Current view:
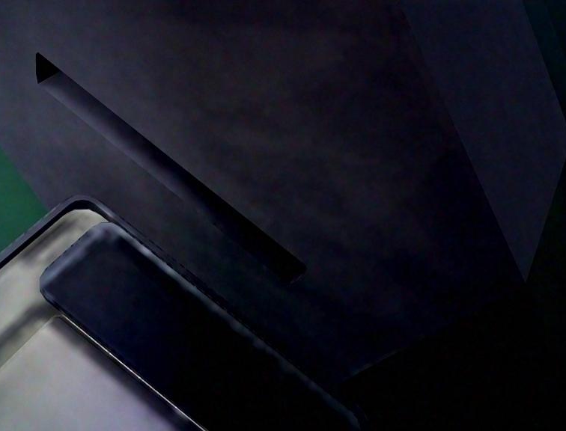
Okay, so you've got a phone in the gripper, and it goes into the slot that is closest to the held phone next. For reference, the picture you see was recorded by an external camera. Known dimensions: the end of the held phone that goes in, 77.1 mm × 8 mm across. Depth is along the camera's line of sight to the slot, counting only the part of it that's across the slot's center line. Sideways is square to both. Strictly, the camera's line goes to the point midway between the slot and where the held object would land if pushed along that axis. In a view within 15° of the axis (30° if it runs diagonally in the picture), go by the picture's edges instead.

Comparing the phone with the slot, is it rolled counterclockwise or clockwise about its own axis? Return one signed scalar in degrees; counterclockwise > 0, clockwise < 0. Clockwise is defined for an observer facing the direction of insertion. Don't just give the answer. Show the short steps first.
Across its leading end, its midline runs from (87, 197) to (363, 417)
Matched to the slot, that would run from (87, 197) to (363, 418)
So it's rolled about 0°
So: 0
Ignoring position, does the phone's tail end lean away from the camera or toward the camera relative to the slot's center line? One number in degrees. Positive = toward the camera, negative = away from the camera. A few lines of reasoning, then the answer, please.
If it were straight, the phone would be seen about 63° from end-on
It's seen about 66° from end-on
Its tail end leans 66 - 63 = 3° away from the camera, so its leading end points toward the camera
So: -3
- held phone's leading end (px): (222, 305)
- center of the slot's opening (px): (164, 169)
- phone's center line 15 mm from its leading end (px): (177, 362)
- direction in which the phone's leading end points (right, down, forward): [0.54, -0.63, 0.56]
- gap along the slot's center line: 17.3 mm
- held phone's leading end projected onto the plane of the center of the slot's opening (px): (265, 252)
